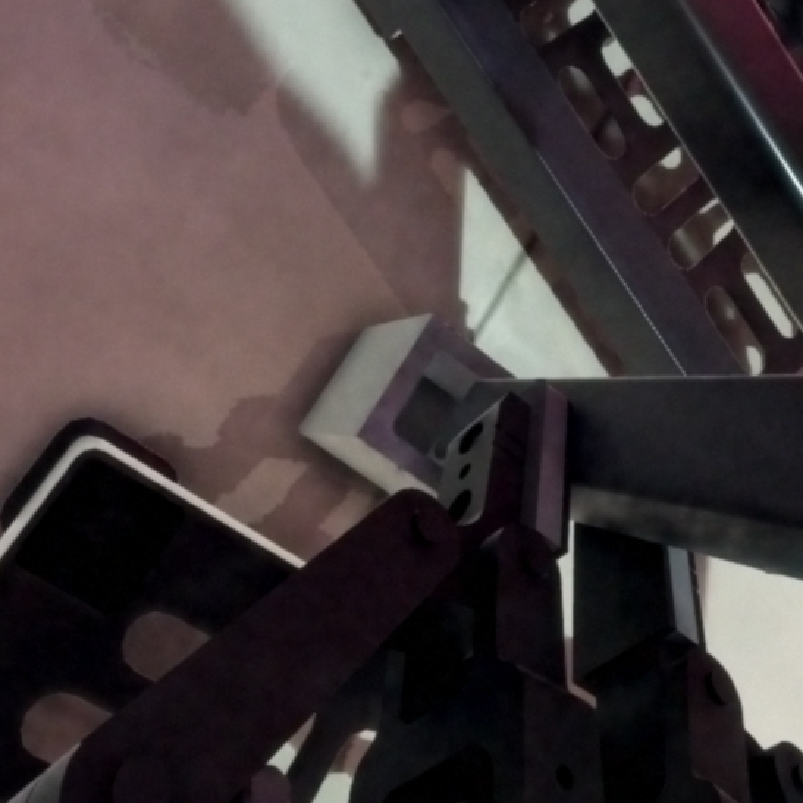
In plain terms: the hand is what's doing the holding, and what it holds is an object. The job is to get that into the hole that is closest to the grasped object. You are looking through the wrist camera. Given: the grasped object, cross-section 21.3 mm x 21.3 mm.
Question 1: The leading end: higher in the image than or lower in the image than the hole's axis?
Lower
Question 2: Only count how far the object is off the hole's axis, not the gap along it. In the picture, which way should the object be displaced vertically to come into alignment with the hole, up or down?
Up
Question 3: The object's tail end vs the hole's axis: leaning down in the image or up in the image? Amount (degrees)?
1° down
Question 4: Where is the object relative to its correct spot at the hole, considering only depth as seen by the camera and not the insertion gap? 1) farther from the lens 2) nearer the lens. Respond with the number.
1
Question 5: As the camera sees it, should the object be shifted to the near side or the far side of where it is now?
the near side
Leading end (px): [489, 439]
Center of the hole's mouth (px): [451, 414]
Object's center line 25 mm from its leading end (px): [541, 446]
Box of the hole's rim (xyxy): [388, 347, 510, 482]
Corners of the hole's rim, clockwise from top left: [439, 347], [510, 400], [464, 482], [388, 429]
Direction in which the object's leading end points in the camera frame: [-0.43, 0.15, 0.89]
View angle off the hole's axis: 24°
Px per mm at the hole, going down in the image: 4.4
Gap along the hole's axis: 2.3 mm
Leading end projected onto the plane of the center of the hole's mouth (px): [484, 439]
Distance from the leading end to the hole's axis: 10.3 mm
